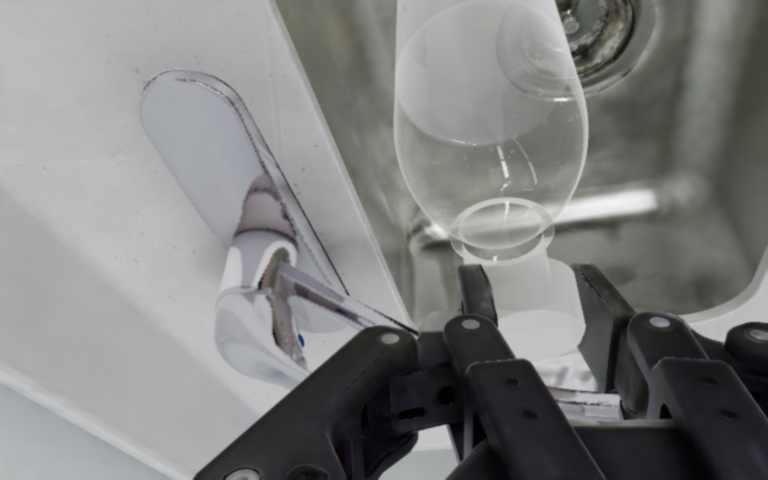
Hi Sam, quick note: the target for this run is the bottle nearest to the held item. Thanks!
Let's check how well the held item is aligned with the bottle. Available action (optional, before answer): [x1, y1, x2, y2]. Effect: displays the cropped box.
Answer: [360, 170, 600, 410]
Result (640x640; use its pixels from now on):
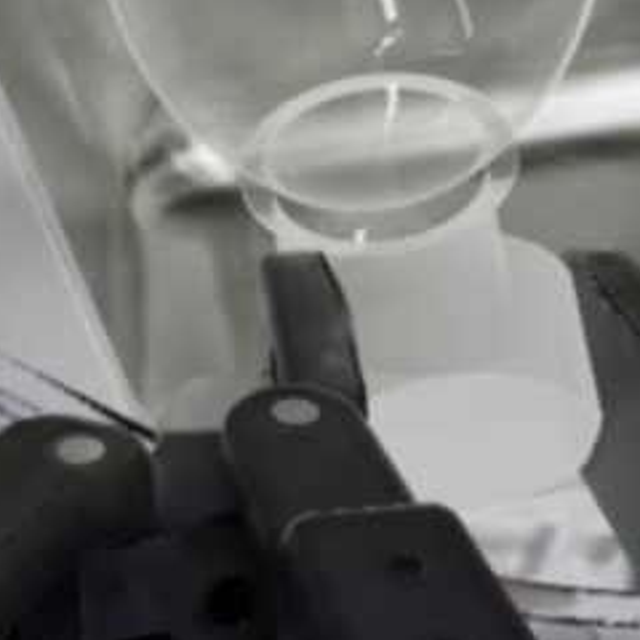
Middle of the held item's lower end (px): (438, 307)
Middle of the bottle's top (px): (378, 179)
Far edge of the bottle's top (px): (391, 258)
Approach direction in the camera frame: [0.03, -0.78, 0.63]
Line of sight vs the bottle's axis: 52 deg
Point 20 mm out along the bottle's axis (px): (396, 316)
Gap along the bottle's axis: 19.8 mm
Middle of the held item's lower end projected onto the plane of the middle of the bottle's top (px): (417, 171)
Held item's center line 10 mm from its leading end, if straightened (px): (449, 384)

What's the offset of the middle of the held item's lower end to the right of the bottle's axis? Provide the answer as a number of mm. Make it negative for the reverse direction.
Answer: +4.6

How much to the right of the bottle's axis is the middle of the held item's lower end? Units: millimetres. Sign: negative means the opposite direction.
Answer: +4.6
